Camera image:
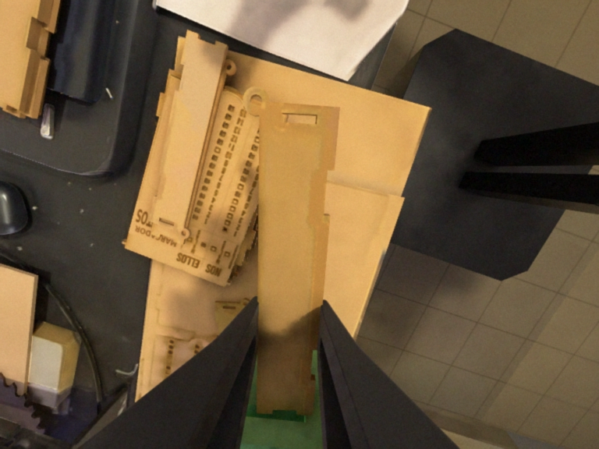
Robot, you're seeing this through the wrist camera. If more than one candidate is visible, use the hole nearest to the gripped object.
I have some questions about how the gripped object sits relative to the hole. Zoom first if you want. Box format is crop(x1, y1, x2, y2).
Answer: crop(160, 169, 440, 449)
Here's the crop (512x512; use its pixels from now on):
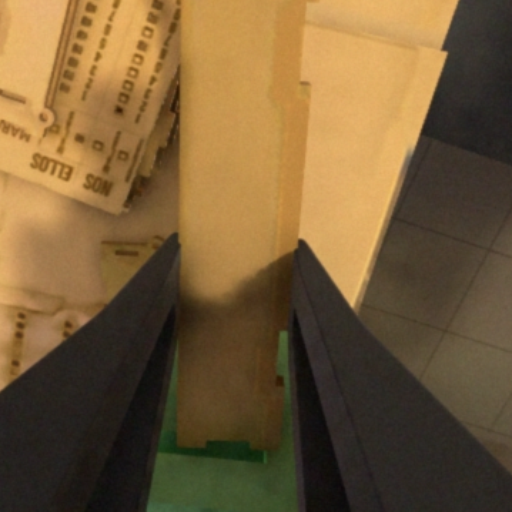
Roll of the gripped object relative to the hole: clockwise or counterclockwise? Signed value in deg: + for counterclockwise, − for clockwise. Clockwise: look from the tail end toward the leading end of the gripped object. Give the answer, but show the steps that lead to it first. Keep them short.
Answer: Across its leading end, its midline runs from (176, 440) to (279, 444)
Matched to the hole, that would run from (177, 437) to (279, 447)
So it's rolled about 3° counterclockwise
So: 3
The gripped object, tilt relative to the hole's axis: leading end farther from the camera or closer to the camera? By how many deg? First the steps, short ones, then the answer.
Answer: Leading end at (228, 442)
50 mm back along its center line: (236, 271)
If it were straight, that would be at (237, 269)
The difference has a component of 2.6 px closer to the camera
At about 2.71 px/mm, that's 2.6 / 2.71 = 1.0 mm
Its tail end leans asin(1.0 / 50) = 1° that way, so its leading end points farther from the camera
So: farther, 1 degree
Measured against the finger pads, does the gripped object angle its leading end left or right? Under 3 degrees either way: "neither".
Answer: neither
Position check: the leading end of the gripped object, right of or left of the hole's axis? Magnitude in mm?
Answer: right, 4.6 mm
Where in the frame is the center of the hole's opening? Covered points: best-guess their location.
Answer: (209, 445)
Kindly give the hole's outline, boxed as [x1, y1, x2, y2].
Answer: [150, 429, 266, 463]
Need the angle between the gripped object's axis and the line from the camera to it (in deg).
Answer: 37 degrees
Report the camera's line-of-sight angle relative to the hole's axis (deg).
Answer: 38 degrees
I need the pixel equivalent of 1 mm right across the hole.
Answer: 3.9
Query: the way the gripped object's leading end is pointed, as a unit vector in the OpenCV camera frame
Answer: [-0.05, 0.97, 0.25]
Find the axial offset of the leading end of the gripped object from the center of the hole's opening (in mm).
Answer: 1.5 mm
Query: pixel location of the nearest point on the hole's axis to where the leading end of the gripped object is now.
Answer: (210, 441)
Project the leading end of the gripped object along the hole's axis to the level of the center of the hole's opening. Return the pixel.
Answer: (227, 447)
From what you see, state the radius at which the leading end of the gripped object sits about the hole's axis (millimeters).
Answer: 4.6 mm
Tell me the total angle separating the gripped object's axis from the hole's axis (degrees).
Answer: 1 degree
